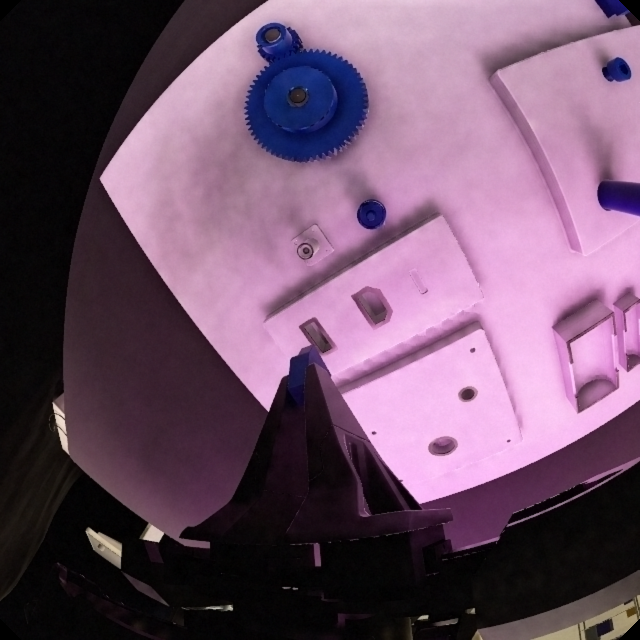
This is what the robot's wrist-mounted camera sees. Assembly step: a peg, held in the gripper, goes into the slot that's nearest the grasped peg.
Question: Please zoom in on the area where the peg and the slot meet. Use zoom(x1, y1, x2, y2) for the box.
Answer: zoom(250, 270, 380, 400)
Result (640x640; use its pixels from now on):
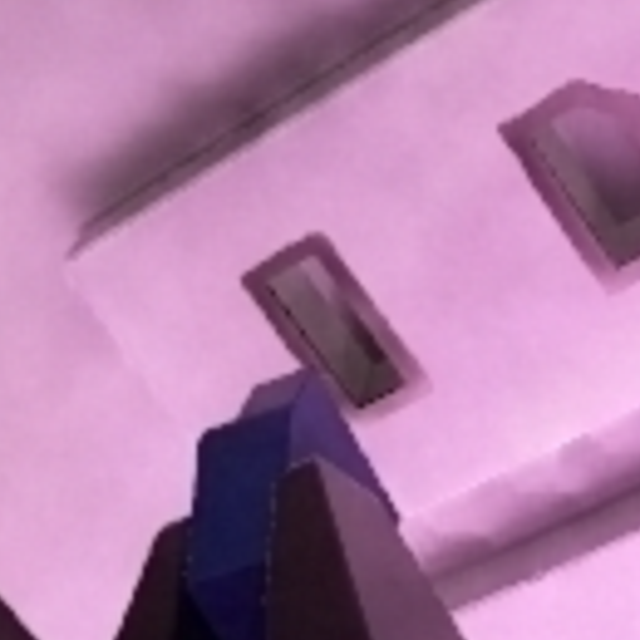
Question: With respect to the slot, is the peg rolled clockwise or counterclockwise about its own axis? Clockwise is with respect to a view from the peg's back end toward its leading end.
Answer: Clockwise
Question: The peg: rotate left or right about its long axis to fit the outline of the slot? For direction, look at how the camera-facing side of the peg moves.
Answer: Left
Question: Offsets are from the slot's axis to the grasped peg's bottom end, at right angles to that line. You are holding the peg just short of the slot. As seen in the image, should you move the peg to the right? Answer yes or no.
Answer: No
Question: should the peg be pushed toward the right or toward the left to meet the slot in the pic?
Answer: toward the left
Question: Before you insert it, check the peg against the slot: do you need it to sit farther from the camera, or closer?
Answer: Farther
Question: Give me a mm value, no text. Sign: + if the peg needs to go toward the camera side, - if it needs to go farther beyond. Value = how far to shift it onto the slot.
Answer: -6.3
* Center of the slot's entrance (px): (336, 334)
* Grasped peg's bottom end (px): (328, 453)
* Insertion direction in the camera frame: [0.20, -0.41, 0.89]
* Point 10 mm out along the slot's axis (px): (318, 376)
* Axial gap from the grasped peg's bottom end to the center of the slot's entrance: 32.2 mm
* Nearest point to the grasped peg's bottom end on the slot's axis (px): (270, 487)
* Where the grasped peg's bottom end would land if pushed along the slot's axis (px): (386, 302)
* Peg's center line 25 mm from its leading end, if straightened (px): (266, 615)
